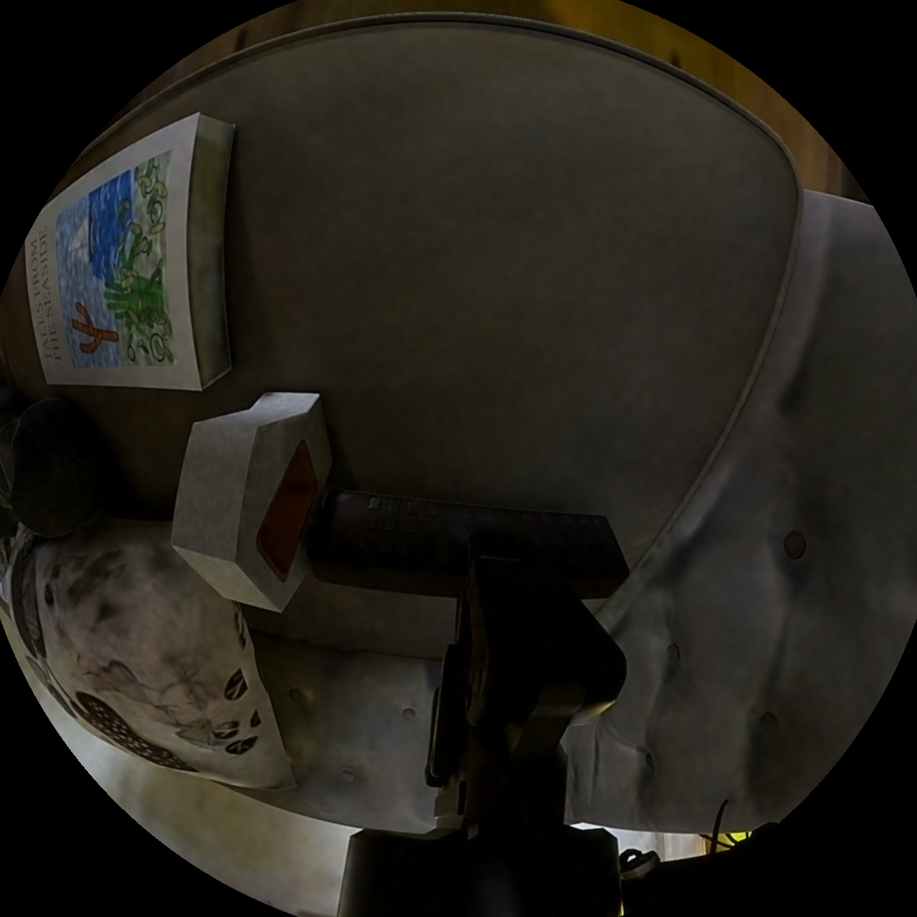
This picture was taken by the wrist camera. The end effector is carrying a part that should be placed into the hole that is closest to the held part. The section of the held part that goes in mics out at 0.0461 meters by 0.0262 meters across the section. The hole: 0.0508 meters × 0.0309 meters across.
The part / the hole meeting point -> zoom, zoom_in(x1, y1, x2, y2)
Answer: zoom_in(160, 310, 610, 760)
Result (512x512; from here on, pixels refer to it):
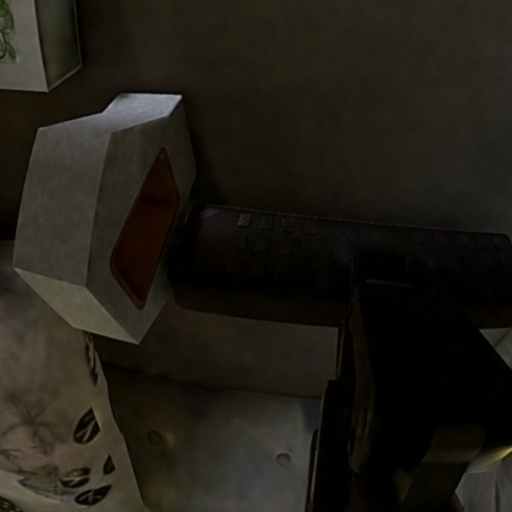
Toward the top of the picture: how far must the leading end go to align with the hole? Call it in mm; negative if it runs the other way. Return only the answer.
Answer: 8.9
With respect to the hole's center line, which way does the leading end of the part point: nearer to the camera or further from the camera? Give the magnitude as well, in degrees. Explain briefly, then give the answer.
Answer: If it were straight, the part would be seen about 70° from end-on
It's seen about 74° from end-on
Its back end leans 74 - 70 = 4° further from the camera, so its leading end points nearer to the camera
Answer: 4° nearer
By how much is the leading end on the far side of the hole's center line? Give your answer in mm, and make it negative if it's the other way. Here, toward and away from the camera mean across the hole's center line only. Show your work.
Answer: Leading end at (182,253), hole at (150,226)
Gap along the axis ≈ 2.1 mm
Pushed straight in, it lands at (178,252)
Its miss has a component of 30.3 px further from the camera
Scale that way ≈ 0.9 px/mm
Offset = 30.3 / 0.9 = 33.7 mm
Answer: 33.7
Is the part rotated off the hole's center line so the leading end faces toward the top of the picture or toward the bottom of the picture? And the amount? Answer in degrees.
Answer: 1° up
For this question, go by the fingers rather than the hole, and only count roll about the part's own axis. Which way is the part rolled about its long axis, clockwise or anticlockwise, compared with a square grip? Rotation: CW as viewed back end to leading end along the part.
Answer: Anticlockwise
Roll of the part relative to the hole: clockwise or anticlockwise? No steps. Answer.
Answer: Clockwise
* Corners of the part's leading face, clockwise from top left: (192,201), (196,236), (173,308), (163,274)
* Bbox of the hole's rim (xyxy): [111, 149, 178, 305]
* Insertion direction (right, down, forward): [-1.00, -0.08, -0.05]
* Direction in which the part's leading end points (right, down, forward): [-0.99, -0.12, -0.11]
